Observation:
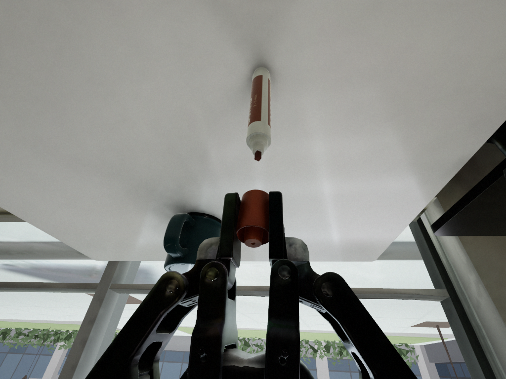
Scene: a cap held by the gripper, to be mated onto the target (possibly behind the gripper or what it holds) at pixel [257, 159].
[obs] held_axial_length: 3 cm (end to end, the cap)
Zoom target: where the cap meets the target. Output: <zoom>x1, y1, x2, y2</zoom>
<zoom>170, 130, 320, 280</zoom>
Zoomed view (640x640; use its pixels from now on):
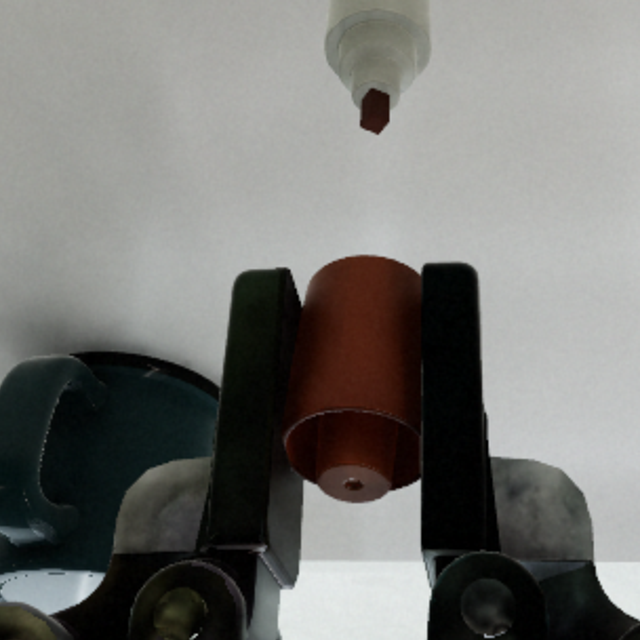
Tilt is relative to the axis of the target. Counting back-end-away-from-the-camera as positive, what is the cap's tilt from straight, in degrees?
-7 degrees
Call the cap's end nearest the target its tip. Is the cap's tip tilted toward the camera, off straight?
No.
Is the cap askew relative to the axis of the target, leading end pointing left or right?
Right
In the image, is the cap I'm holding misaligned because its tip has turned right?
Yes
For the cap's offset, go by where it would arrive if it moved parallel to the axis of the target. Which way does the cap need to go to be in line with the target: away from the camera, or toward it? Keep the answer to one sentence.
It needs to go toward the camera.
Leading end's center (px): (369, 298)
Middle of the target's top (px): (374, 125)
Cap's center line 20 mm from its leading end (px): (359, 414)
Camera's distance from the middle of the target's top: 15.5 cm
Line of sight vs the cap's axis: 48°
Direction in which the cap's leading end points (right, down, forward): [0.08, -0.71, 0.70]
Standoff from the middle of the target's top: 29.1 mm
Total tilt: 7°
